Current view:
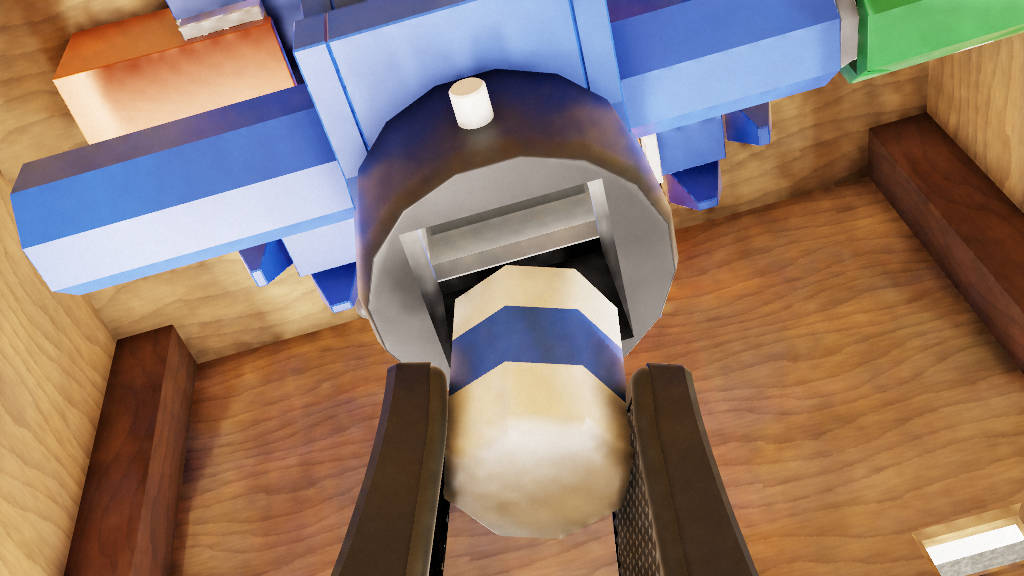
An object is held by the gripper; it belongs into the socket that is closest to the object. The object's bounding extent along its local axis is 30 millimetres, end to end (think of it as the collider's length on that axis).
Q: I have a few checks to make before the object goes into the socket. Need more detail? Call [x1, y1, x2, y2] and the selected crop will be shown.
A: [320, 90, 770, 540]
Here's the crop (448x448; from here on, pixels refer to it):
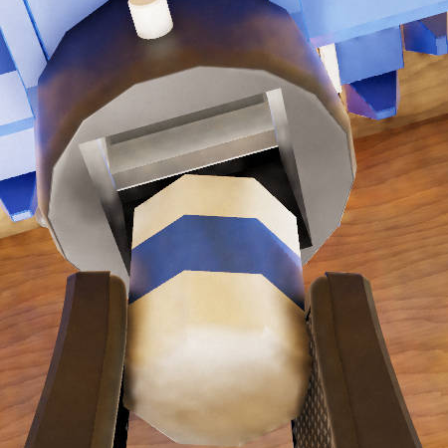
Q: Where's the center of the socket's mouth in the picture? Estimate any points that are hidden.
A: (203, 198)
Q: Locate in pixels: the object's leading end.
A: (212, 228)
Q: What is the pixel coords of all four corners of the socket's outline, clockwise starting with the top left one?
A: (77, 144), (281, 86), (313, 246), (135, 295)
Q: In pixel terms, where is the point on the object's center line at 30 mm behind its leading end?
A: (216, 399)
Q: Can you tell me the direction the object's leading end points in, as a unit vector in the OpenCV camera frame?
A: [0.00, -0.64, 0.76]
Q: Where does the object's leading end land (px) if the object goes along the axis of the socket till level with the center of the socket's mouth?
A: (207, 207)
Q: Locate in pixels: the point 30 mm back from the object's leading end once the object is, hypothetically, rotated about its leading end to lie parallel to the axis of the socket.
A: (255, 394)
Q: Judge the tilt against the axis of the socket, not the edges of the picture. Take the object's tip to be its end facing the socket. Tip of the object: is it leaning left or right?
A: Right.
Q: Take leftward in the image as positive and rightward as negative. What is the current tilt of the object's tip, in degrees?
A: -9°
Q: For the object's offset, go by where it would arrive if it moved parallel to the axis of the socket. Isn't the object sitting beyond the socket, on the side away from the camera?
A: Yes
